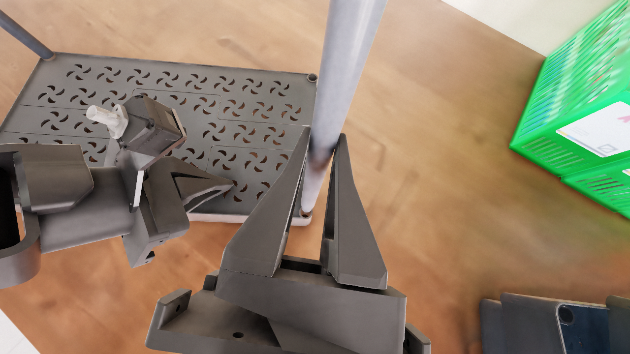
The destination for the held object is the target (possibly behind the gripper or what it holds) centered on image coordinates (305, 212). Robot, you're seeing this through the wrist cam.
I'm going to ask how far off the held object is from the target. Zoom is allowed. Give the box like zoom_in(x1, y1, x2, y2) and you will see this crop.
zoom_in(270, 150, 370, 250)
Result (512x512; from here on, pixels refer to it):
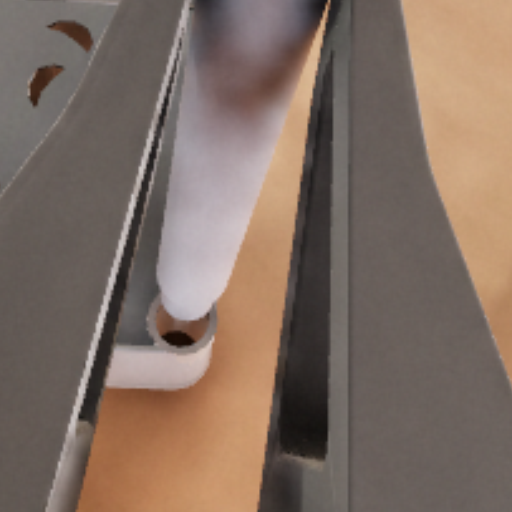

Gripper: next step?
Tilt the held object's top 5° toward the bottom of the picture, pivoting on its bottom. Shift the held object 0.9 mm to the left and 5.4 mm toward the bottom of the picture. Then guide it straight in.
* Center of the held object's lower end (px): [187, 294]
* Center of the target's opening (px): [182, 319]
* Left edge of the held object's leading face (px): [160, 293]
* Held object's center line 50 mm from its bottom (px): [204, 225]
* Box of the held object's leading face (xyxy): [160, 269, 213, 320]
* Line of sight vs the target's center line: 10°
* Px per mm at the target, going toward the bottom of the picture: 4.2
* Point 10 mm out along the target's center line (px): [184, 312]
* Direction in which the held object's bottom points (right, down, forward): [-0.10, 0.40, 0.91]
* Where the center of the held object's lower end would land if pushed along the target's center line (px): [186, 296]
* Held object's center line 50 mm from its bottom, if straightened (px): [197, 245]
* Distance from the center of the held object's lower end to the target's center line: 5.5 mm
